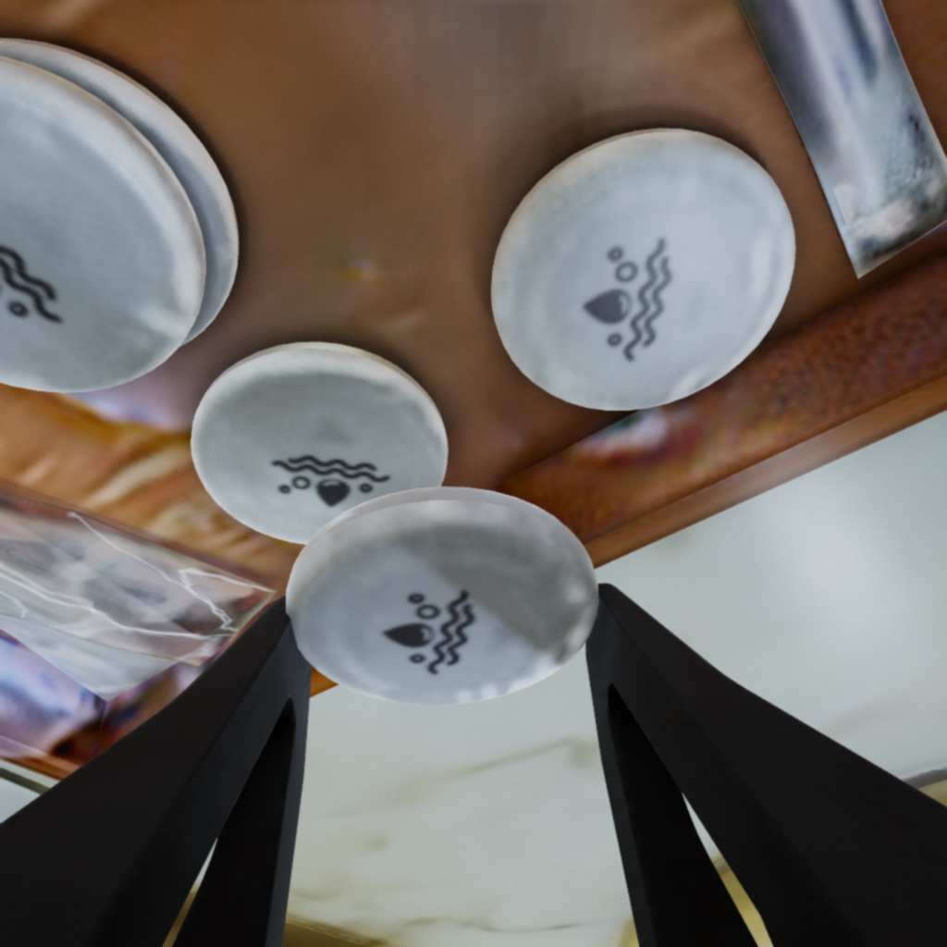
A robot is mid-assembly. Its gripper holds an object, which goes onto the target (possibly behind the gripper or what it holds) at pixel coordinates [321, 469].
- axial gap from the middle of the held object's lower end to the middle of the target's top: 27.0 mm
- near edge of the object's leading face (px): [456, 479]
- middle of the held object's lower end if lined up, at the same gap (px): [306, 599]
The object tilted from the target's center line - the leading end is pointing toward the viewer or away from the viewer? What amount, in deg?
0°
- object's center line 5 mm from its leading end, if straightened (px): [444, 614]
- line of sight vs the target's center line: 44°
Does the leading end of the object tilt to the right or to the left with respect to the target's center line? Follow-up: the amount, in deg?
0°
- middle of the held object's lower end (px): [442, 585]
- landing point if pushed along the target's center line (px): [437, 457]
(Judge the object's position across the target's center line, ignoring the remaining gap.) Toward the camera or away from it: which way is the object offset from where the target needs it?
Toward
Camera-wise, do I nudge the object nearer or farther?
farther
